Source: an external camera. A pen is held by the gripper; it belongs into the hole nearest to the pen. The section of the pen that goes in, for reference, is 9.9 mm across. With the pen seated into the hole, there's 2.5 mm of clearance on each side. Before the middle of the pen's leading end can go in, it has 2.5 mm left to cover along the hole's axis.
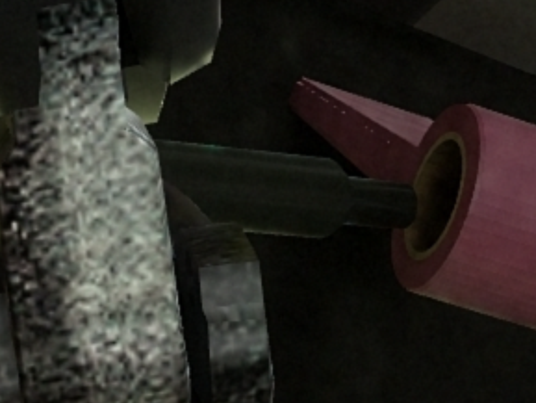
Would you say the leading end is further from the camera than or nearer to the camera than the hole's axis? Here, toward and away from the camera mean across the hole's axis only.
Further
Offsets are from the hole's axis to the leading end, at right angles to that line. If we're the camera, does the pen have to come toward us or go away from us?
toward us
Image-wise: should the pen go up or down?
Up
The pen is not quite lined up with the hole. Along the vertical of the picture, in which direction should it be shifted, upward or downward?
Upward
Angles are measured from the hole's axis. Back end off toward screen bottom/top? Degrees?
Toward screen bottom, 8.7°
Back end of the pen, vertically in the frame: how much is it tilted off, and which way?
8.7°, down
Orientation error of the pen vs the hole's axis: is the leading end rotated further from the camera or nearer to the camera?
Further
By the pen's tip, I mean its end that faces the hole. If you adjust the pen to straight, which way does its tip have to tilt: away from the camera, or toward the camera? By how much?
Toward the camera, 19.4 degrees
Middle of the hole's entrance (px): [434, 195]
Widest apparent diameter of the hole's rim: 119 px
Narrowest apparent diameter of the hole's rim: 44 px
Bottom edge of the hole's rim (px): [417, 252]
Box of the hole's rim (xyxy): [408, 139, 462, 252]
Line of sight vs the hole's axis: 68.4°
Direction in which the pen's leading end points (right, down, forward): [0.78, 0.11, 0.61]
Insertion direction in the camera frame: [0.90, 0.30, 0.31]
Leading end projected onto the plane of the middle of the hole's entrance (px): [420, 211]
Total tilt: 21.2°
